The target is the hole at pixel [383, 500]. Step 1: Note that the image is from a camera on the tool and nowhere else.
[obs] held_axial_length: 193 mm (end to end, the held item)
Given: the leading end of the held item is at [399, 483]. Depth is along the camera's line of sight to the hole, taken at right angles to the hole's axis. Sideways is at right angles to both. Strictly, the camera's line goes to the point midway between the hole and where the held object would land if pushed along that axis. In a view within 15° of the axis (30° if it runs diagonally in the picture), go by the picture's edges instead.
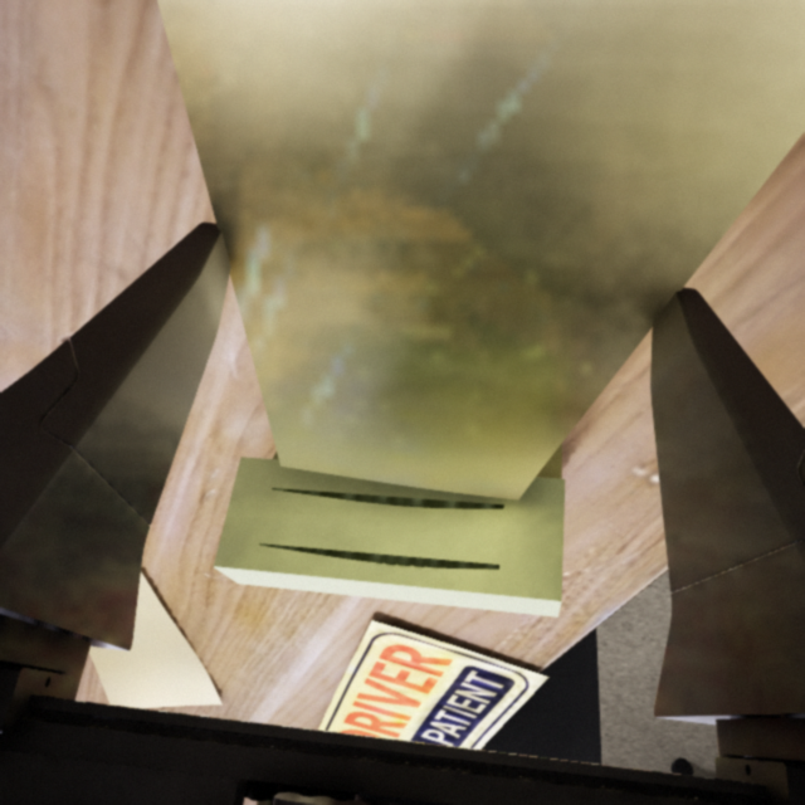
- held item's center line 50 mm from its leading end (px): [412, 428]
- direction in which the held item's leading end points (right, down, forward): [-0.07, 0.41, 0.91]
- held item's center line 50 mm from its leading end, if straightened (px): [372, 418]
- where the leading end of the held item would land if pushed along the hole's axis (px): [404, 494]

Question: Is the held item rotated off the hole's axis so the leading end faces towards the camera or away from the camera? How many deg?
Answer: away, 8.3°

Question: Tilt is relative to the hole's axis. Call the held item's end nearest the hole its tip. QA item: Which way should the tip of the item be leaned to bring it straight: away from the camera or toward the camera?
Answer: The tip should be leaned 8.3° toward the camera.

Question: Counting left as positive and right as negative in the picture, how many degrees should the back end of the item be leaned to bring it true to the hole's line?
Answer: 10.1°

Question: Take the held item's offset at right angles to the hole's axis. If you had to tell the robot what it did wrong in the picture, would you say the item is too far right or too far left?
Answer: I'd say it's too far right.

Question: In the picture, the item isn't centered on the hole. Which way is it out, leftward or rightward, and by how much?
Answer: Rightward, 7.3 mm
